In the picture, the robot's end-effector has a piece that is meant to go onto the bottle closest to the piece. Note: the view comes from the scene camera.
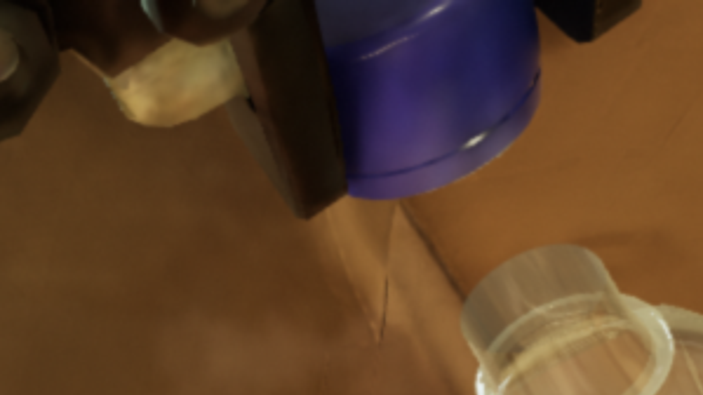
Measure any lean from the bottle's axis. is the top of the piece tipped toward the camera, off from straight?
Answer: yes

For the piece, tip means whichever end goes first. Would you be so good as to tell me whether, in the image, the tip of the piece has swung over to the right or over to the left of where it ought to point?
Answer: It has swung 10.9° over to the left.

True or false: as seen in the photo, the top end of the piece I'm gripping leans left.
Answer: False
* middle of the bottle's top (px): (528, 297)
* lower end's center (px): (424, 129)
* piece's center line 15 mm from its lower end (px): (395, 30)
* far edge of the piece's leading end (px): (399, 82)
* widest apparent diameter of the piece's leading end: 237 px
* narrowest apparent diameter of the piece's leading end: 116 px
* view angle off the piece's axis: 57.8°
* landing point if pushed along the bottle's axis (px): (523, 297)
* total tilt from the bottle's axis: 11.6°
